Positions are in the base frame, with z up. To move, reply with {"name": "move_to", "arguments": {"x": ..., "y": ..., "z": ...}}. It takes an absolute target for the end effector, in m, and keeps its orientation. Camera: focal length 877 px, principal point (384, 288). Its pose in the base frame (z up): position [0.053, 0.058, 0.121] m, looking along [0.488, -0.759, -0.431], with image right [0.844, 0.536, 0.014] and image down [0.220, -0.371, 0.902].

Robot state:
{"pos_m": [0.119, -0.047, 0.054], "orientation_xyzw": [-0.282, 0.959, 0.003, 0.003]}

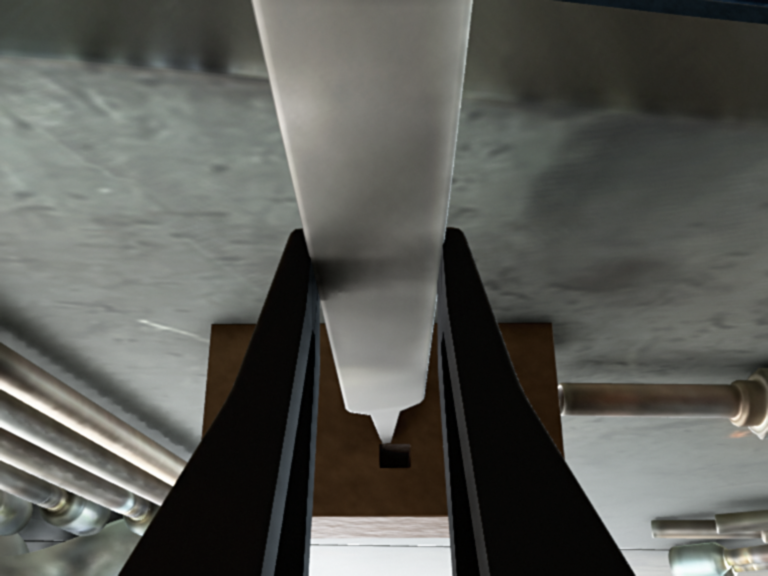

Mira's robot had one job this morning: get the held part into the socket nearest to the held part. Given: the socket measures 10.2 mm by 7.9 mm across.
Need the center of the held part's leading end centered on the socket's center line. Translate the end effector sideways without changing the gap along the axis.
{"name": "move_to", "arguments": {"x": 0.121, "y": -0.046, "z": 0.059}}
